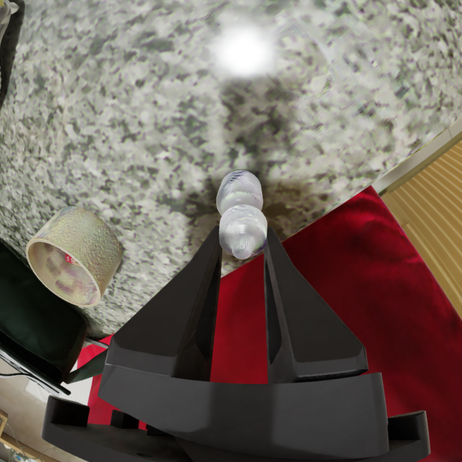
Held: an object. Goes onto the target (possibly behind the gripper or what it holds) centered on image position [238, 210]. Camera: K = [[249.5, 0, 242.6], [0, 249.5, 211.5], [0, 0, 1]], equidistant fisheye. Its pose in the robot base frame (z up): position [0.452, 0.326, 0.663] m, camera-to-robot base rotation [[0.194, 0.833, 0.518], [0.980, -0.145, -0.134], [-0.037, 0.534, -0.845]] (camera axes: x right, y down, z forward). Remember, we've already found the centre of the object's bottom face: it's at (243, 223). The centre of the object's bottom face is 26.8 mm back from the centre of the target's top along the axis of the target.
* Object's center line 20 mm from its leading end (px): (242, 252)

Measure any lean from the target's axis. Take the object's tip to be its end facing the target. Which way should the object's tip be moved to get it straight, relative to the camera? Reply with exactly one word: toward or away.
away

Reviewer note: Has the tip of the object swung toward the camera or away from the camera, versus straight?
The tip has swung 3° toward the camera.
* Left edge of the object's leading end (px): (220, 221)
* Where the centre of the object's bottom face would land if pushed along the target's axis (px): (245, 196)

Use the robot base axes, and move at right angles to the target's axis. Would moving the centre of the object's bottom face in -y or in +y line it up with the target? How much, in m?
-y, 0.0056 m

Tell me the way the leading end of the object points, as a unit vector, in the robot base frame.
[-0.06, 0.01, -1.00]

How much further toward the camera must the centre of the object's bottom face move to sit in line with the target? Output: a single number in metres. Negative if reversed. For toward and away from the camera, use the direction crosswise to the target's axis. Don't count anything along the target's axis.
-0.0097

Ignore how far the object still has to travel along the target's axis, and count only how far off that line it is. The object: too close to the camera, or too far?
Too close
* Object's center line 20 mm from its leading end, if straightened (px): (241, 250)
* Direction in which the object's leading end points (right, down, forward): [0.03, -0.58, 0.81]
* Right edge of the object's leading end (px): (266, 224)

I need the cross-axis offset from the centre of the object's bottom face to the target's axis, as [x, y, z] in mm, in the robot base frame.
[8.5, -5.6, 0.0]
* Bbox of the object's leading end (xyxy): [220, 203, 267, 240]

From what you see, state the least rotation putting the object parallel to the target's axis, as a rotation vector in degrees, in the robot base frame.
[0, -3, 0]

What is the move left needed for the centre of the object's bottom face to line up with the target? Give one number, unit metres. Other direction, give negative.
0.0032

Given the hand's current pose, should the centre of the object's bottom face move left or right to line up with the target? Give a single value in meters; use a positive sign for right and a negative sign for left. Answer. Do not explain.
-0.0032
